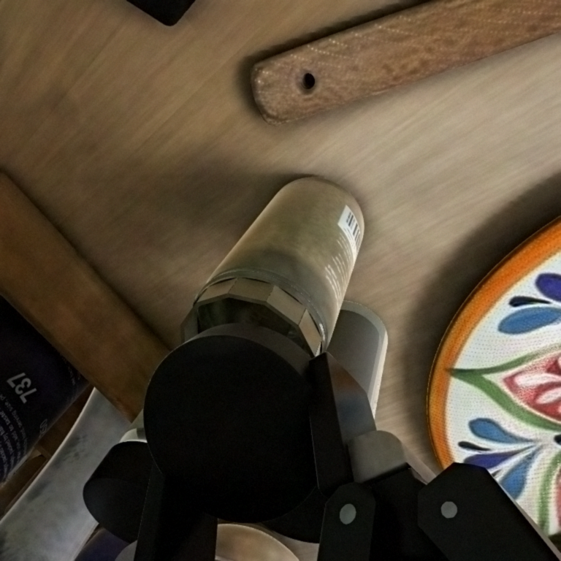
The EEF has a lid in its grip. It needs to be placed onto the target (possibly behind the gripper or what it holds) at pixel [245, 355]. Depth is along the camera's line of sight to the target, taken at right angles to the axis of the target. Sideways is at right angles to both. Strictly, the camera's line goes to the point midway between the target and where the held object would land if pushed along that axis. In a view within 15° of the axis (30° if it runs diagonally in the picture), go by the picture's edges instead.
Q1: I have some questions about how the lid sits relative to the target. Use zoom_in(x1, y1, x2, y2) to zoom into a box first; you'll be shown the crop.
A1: zoom_in(110, 260, 410, 560)
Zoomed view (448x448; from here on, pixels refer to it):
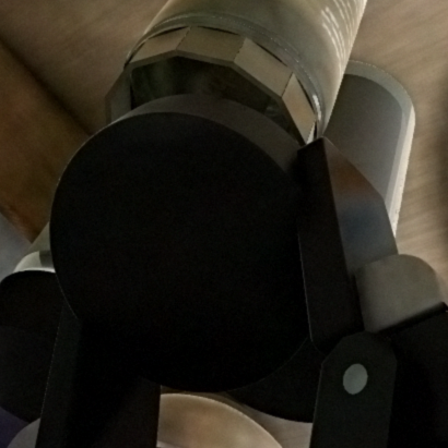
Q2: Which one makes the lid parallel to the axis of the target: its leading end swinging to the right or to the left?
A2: Left
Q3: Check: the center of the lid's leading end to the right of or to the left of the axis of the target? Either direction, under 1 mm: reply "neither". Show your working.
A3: Leading end at [203, 226], target at [201, 142]
Gap along the axis ≈ 19.1 mm
Pushed straight on, it lands at [234, 160]
Its miss has a component of 37.9 px to the right
Scale that way ≈ 4.8 px/mm
Offset = 37.9 / 4.8 = 7.9 mm
Answer: Right
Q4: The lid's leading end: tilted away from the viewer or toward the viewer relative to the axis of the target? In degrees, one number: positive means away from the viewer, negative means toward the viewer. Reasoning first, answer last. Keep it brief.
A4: If it were straight, the lid would be seen about 50° from end-on
It's seen about 31° from end-on
Its back end leans 50 - 31 = 19° toward the viewer, so its leading end points away from the viewer
Answer: 19
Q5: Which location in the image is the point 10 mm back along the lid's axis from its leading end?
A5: [183, 249]
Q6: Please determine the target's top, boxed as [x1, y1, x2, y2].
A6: [103, 50, 304, 222]
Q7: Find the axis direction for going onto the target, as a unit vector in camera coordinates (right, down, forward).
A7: [0.28, -0.49, 0.82]
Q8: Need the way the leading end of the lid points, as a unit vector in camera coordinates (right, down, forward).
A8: [0.29, -0.15, 0.95]
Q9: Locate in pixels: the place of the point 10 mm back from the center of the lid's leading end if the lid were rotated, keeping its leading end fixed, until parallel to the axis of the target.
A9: [184, 266]
